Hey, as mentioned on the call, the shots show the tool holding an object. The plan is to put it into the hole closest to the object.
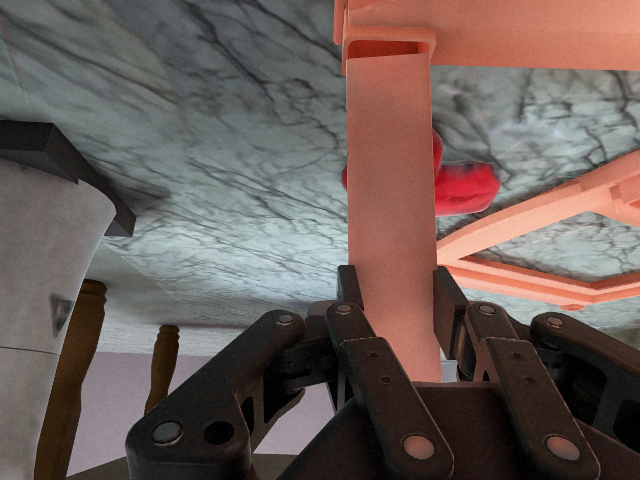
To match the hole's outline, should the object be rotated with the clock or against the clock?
with

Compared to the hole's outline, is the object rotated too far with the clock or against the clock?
against

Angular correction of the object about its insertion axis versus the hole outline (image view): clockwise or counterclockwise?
clockwise

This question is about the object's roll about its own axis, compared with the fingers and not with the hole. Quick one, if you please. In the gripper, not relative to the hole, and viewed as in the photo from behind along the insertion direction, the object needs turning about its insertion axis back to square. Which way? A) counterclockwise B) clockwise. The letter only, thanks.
B

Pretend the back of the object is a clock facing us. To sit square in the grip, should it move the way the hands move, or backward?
It should move the way the hands move, 8°.

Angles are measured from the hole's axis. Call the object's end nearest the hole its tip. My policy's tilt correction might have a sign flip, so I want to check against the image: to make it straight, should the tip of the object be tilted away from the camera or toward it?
The tip should be tilted away from the camera.

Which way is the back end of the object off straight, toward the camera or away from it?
Away from the camera, by 15°.
